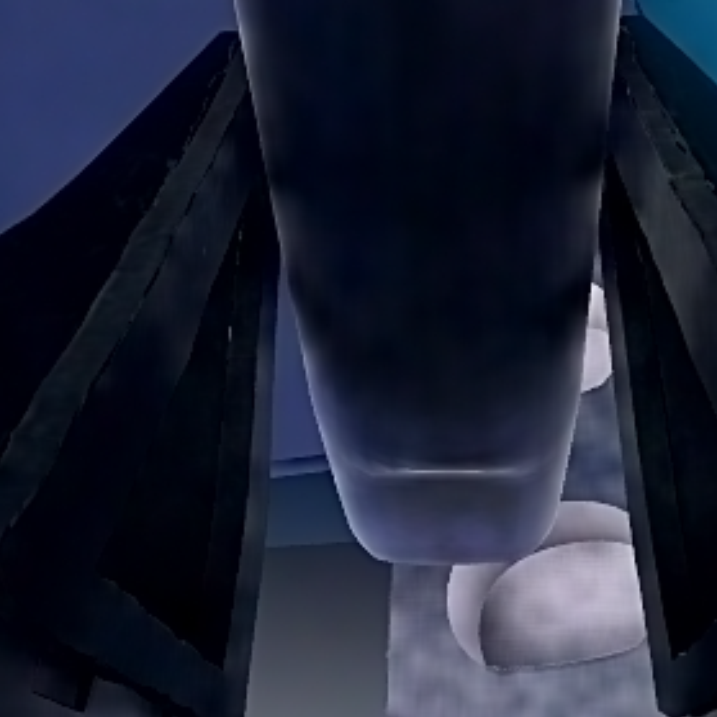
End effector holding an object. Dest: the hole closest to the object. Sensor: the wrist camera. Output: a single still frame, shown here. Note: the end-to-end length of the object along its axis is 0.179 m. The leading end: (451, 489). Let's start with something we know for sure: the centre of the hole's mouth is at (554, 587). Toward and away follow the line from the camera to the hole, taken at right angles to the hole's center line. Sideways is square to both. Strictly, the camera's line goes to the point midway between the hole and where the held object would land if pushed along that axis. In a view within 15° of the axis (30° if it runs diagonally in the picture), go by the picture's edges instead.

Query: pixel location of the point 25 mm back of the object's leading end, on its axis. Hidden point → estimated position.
(448, 429)
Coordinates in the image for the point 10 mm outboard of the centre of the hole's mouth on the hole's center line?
(539, 567)
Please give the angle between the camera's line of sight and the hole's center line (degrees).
24 deg
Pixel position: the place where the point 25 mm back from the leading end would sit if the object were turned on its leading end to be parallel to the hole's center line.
(401, 415)
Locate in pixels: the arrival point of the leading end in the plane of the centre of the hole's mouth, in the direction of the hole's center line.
(478, 527)
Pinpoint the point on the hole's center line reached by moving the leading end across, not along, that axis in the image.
(531, 554)
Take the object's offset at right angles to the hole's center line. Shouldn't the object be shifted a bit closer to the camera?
Yes
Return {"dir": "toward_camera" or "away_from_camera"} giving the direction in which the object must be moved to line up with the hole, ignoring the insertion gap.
{"dir": "toward_camera"}
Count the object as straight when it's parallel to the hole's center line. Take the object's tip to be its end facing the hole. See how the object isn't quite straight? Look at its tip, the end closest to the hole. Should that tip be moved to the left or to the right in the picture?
Right
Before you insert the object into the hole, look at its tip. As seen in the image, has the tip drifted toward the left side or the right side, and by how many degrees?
The left side, 10 degrees
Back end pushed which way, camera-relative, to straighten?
Away from the camera.
